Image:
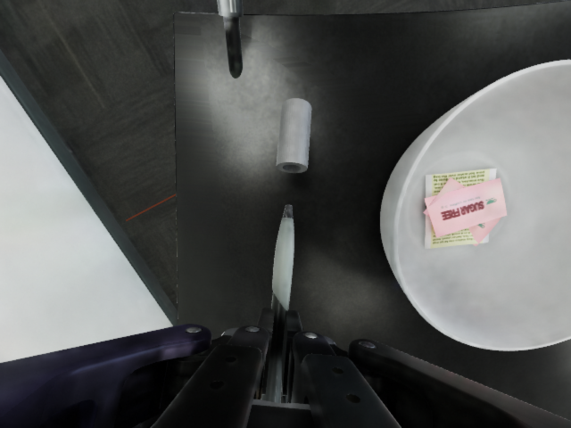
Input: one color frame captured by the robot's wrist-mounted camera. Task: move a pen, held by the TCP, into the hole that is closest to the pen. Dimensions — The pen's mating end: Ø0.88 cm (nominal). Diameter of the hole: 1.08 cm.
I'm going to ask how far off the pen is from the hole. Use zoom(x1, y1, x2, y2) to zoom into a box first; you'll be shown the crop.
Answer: zoom(220, 150, 350, 280)
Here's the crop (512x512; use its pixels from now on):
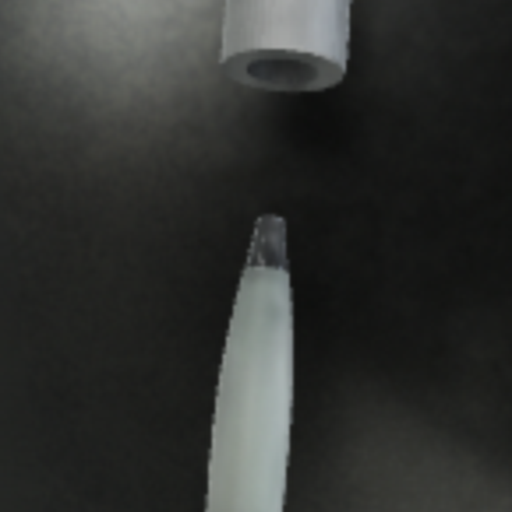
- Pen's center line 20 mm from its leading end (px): [259, 349]
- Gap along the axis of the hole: 21 mm
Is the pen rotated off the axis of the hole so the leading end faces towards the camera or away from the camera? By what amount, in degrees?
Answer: 6° away
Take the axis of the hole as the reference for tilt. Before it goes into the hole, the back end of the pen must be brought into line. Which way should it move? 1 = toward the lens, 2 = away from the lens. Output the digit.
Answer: 2
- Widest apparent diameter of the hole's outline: 74 px
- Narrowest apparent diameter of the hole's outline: 25 px
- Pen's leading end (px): [271, 218]
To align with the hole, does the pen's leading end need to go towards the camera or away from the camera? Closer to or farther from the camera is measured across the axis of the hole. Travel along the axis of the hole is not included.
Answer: Towards
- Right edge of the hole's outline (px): [319, 74]
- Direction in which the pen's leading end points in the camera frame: [0.09, -0.97, 0.24]
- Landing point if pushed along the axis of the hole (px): [281, 84]
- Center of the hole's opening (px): [282, 71]
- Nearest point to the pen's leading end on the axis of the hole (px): [272, 211]
